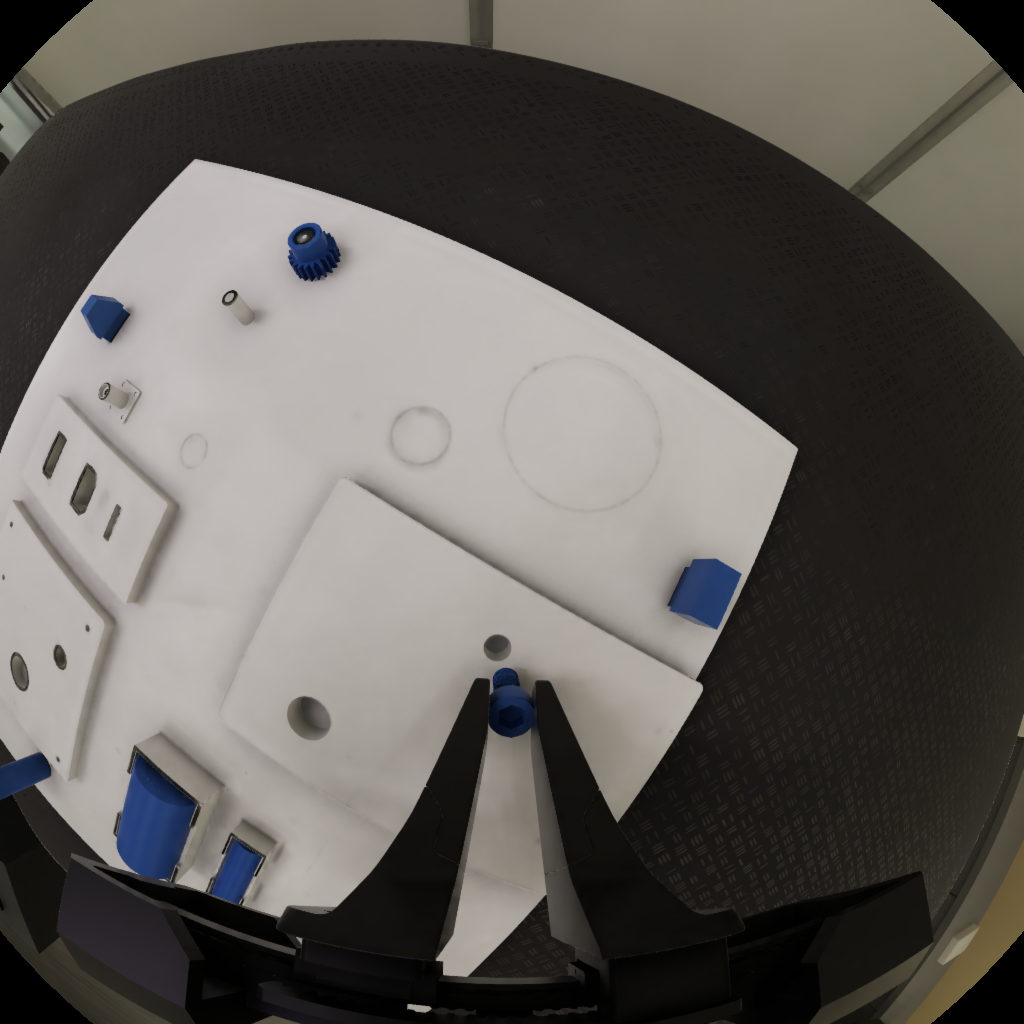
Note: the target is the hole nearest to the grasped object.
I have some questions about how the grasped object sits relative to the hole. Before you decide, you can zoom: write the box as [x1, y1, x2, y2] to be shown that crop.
[450, 610, 570, 730]
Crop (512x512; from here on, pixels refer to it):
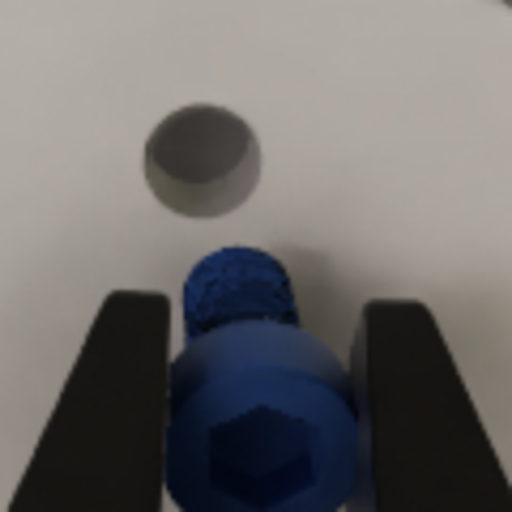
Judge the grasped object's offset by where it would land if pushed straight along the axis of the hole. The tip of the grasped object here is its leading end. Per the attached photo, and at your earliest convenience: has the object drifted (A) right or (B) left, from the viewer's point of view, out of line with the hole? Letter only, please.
A
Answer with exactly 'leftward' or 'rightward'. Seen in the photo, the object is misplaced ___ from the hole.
rightward
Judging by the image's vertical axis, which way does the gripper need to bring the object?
Up
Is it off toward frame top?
No
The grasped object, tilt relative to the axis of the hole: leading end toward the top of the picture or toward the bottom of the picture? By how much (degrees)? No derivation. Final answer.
8° up
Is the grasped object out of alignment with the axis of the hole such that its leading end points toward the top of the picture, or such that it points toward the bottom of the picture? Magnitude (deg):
8° up
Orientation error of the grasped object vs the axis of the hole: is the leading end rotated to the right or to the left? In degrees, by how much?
0°
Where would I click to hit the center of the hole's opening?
x=202, y=161
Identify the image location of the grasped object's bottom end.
x=236, y=293
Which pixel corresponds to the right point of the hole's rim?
x=261, y=161
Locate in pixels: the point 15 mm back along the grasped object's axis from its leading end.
x=249, y=374
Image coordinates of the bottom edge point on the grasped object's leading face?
x=236, y=343
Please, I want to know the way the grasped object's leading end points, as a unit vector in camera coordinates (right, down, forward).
[-0.07, -0.02, 1.00]
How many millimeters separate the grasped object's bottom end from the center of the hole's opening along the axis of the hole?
Hard to tell from nearly end-on: about 3 to 19 mm. A side view would help.
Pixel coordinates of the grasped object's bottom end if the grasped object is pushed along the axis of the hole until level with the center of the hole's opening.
x=233, y=274
